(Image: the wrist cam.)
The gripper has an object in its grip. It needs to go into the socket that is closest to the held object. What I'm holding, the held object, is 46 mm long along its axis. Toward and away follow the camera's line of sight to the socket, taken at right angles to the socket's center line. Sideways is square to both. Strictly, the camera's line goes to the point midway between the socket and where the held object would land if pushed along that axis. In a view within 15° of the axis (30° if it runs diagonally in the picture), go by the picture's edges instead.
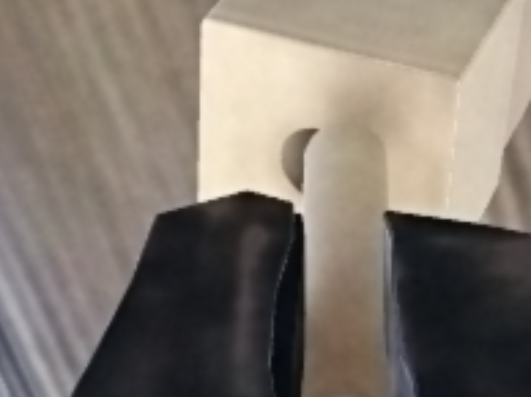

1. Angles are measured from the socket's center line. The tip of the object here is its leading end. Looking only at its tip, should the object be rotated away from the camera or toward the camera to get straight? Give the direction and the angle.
Toward the camera, 12°

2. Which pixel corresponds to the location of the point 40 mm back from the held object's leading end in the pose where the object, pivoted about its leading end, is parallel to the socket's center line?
(191, 384)

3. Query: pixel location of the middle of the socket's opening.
(320, 166)

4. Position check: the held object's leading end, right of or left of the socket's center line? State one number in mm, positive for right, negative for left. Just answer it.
1.6

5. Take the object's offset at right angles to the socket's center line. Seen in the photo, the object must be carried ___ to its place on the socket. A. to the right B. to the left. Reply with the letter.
B

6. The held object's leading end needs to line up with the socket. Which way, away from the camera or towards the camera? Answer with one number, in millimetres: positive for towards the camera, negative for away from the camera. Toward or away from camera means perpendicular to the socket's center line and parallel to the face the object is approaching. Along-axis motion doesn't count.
-7.4

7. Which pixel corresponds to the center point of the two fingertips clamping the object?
(345, 323)

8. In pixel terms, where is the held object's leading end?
(345, 156)

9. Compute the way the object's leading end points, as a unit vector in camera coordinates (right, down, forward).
[0.02, -0.53, 0.85]

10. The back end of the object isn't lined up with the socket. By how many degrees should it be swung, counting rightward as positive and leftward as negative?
-16°

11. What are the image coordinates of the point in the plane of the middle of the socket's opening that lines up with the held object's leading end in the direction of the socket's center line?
(363, 129)

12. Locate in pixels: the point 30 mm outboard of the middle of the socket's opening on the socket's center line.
(212, 323)

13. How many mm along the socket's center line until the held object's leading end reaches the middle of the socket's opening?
5.6 mm

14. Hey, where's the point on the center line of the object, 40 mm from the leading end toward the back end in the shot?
(344, 388)
